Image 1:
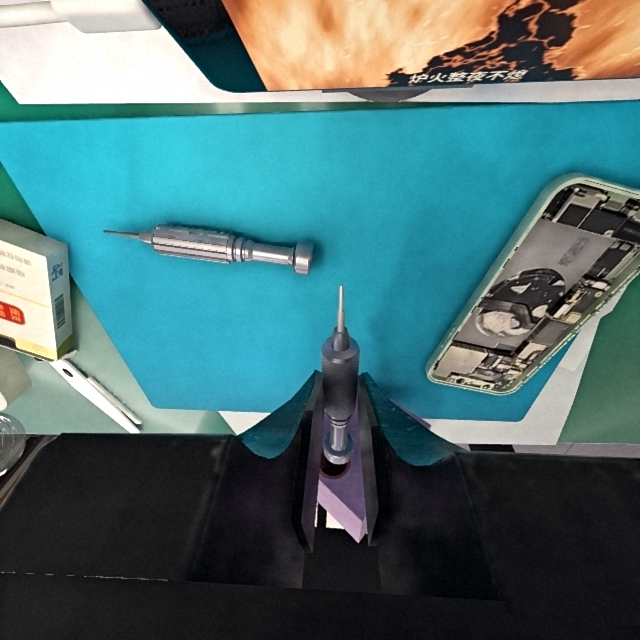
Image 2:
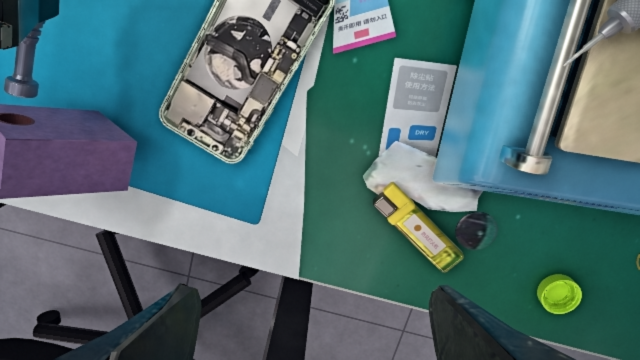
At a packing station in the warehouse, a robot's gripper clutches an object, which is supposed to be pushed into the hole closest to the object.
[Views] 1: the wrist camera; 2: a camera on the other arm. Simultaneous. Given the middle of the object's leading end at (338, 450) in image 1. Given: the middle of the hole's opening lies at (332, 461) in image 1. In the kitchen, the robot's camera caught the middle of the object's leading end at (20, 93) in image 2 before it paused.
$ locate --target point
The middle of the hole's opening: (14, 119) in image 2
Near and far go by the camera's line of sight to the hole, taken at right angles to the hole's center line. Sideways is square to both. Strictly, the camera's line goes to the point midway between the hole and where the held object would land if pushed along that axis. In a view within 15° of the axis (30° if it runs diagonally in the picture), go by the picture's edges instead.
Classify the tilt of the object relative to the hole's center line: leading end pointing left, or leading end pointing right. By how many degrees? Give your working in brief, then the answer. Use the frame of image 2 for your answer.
Leading end at (20, 93)
30 mm back along its center line: (26, 44)
If it were straight, that would be at (26, 44)
The difference has a component of 0.1 px right
At about 2.07 px/mm, that's 0.1 / 2.07 = 0.0 mm
Its back end leans asin(0.0 / 30) = 0° that way
=> 0°
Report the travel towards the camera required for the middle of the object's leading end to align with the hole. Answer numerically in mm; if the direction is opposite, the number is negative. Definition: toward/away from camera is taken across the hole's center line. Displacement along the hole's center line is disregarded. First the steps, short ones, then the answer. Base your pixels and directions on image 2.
Image 2: leading end at (20, 93), hole at (14, 119)
Image 1: leading end at (338, 450), hole at (332, 461)
Let g be the gap along the axis, d the offset away from image 2's camera, and s the offset to the right in image 2
s ≈ 1.8 mm
In image 2 it looks 15.7 mm out along the axis: 0.95 g + 0.33 d = 15.7
In image 1 it looks 5.8 mm out along the axis: 0.43 g + 0.78 d + 0.45 s = 5.8
Solving: g = 17.7 mm, d = -3.4 mm
=> -3.4
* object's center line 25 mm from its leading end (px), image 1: (339, 426)
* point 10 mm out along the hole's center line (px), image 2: (16, 103)
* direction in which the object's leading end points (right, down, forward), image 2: [-0.31, 0.90, 0.31]
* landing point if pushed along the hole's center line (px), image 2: (17, 121)
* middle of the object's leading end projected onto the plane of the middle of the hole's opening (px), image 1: (338, 464)
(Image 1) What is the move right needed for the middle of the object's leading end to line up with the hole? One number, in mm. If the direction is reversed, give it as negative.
-3.3
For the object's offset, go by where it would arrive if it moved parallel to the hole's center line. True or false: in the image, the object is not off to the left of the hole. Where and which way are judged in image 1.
True
